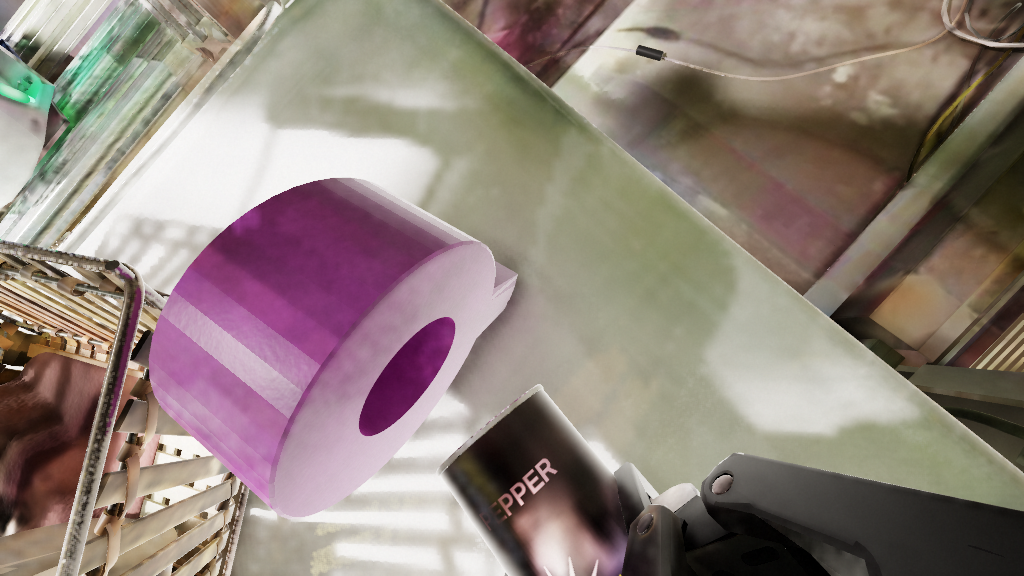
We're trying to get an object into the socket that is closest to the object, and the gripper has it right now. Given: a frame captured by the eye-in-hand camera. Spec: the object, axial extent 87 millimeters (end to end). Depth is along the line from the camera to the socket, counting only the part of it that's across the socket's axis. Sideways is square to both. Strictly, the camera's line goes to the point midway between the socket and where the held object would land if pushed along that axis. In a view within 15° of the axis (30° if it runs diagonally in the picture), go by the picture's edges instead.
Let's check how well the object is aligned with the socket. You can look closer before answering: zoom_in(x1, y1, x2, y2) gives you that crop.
zoom_in(280, 96, 760, 576)
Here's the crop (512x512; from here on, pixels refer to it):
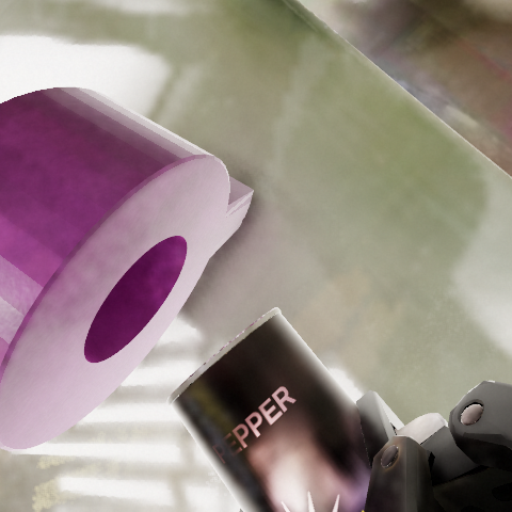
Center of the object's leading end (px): [224, 352]
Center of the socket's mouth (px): [141, 297]
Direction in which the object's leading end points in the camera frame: [-0.63, -0.72, 0.29]
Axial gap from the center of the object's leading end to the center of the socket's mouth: 28.4 mm
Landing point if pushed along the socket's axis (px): [152, 302]
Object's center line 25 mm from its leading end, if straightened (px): [294, 400]
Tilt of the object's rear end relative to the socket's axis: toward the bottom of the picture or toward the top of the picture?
Down
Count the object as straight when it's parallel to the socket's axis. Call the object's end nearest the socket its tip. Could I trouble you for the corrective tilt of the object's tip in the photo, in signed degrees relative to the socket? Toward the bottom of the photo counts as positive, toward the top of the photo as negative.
+18°
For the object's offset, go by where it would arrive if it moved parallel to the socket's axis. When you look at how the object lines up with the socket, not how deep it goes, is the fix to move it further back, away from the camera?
No
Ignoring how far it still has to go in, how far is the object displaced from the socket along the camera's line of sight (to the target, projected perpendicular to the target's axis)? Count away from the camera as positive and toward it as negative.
+11.3 mm
